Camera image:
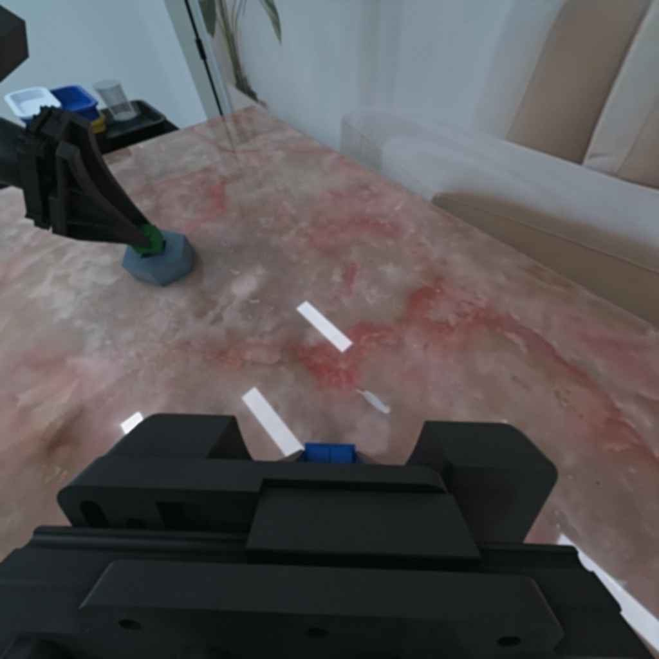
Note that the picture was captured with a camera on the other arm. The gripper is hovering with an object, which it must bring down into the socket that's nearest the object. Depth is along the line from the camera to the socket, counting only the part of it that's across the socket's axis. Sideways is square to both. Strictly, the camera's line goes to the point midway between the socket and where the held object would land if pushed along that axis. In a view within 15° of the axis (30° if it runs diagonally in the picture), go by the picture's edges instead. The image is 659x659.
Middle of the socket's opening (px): [153, 249]
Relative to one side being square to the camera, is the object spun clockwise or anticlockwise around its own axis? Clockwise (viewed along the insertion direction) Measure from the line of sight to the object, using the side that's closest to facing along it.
Clockwise
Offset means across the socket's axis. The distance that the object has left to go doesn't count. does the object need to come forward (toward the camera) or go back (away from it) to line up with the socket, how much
back, 3.5 mm
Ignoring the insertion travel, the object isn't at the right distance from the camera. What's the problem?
It's too close to the camera.
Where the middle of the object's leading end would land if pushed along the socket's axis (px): [155, 250]
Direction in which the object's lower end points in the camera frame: [-0.05, 0.49, 0.87]
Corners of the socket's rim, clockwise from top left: [144, 243], [166, 239], [164, 255], [140, 258]
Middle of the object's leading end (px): [150, 244]
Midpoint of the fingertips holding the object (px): [152, 237]
